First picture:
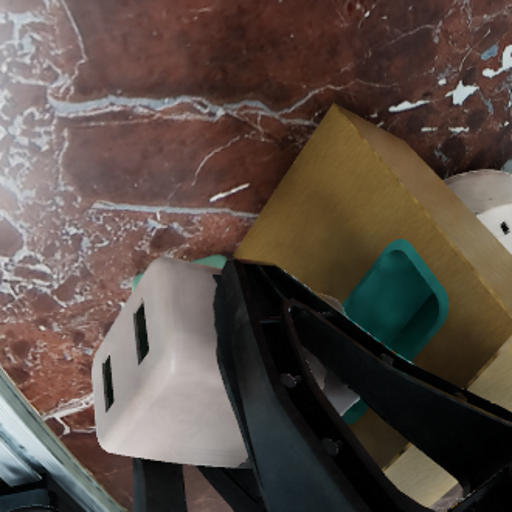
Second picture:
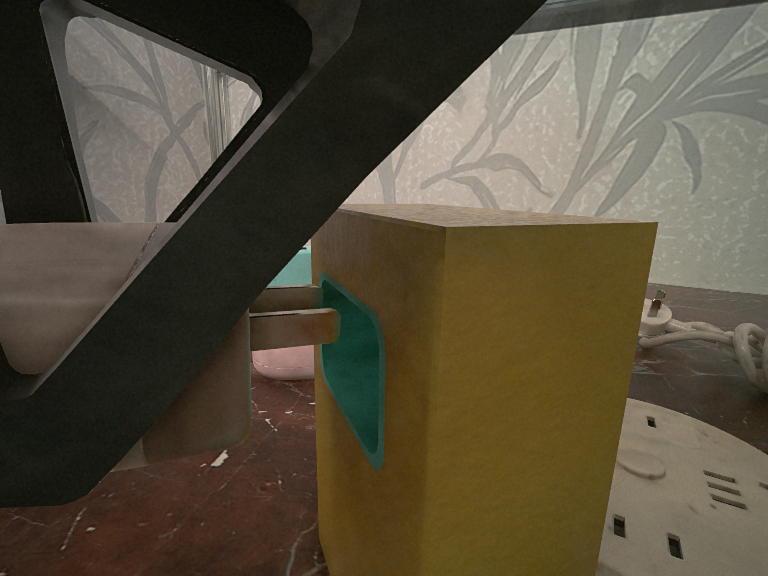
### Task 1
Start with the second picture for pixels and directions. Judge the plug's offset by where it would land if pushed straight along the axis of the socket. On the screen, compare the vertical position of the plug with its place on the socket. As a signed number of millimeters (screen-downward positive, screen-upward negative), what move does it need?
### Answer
+9.3 mm
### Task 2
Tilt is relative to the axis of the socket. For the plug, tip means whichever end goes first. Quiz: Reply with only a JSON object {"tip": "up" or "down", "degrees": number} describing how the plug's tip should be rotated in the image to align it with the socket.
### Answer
{"tip": "up", "degrees": 2}
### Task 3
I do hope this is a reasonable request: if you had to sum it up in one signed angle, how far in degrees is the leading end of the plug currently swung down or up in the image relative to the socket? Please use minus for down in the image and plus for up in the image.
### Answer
-2°
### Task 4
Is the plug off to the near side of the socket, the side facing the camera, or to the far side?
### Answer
near
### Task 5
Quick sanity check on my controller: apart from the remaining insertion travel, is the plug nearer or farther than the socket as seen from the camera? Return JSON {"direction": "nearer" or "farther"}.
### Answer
{"direction": "nearer"}
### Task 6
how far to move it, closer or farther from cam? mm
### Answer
farther, 13.7 mm
